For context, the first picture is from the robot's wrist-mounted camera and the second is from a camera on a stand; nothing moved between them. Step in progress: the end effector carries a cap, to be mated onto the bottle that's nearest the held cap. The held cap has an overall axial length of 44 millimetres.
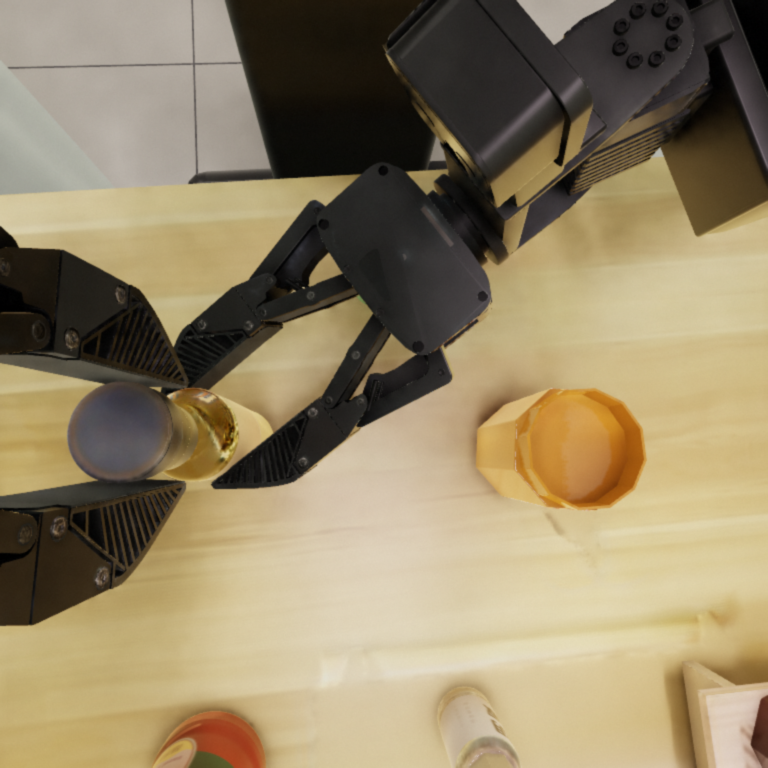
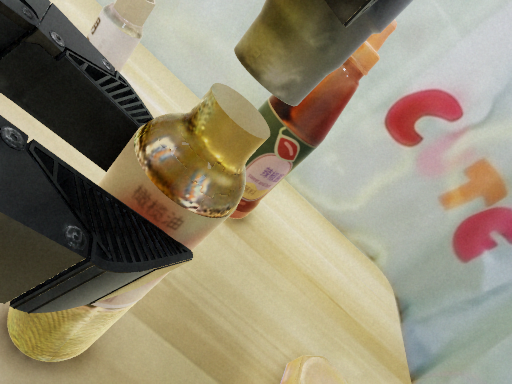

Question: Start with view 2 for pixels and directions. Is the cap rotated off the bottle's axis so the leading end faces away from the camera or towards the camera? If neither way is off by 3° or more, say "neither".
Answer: neither

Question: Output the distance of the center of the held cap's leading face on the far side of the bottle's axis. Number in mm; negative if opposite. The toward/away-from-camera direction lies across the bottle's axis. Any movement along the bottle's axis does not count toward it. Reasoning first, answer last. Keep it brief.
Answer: View 2: leading end at (266, 77), bottle at (242, 110)
View 1: leading end at (164, 437), bottle at (171, 431)
Let g be the gap along the axis, d the offset away from view 2's camera, and s the offset to the right in view 2
s ≈ -1.3 mm
In view 2 it looks 12.8 mm out along the axis: 0.95 g + 0.32 d = 12.8
In view 1 it looks 2.6 mm across the axis (down is positive): 0.96 d + 0.29 s = 2.6
Solving: g = 12.4 mm, d = 3.1 mm
Final answer: 3.1

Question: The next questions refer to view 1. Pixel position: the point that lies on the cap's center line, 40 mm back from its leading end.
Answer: (125, 433)

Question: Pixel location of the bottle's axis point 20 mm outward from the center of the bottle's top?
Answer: (154, 428)

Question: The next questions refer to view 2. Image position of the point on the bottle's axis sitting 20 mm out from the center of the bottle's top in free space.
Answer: (284, 63)

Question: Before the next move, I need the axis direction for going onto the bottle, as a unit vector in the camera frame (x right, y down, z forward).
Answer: [-0.65, 0.62, 0.44]

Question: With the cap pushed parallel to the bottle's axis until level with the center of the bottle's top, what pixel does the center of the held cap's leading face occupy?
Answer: (241, 105)

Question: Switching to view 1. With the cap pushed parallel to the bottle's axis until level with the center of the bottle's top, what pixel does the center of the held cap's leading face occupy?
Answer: (174, 438)

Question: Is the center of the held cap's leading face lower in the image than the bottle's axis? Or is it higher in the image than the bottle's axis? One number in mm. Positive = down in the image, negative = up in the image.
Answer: 2.6
